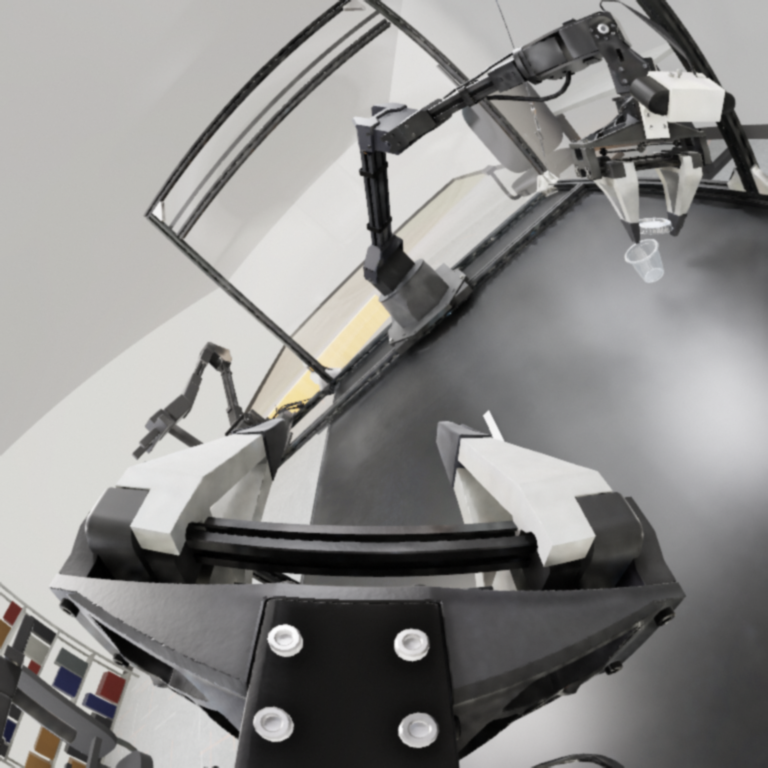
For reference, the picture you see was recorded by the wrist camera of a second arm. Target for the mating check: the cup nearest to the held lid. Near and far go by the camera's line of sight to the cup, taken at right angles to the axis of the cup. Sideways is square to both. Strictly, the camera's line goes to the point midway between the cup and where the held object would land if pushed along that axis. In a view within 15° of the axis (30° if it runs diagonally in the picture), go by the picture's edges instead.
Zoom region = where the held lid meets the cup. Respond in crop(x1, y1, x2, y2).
crop(590, 170, 710, 290)
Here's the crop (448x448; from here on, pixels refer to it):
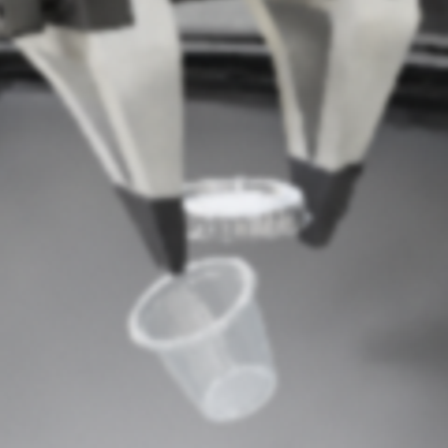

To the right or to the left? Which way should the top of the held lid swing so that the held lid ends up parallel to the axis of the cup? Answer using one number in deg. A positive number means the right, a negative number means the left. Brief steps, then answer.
Bottom at [234, 219]
10 mm back along its center line: [230, 186]
If it were straight, that would be at [219, 191]
The difference has a component of 12.1 px to the right
At about 3.17 px/mm, that's 12.1 / 3.17 = 3.8 mm
Its top leans asin(3.8 / 10) = 22° that way, so its bottom points to the left
So: -22
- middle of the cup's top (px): [190, 299]
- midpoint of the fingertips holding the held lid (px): [247, 260]
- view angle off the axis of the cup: 62°
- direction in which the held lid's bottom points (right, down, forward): [0.34, 0.81, 0.48]
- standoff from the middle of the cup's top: 11.9 mm
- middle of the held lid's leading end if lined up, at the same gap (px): [172, 267]
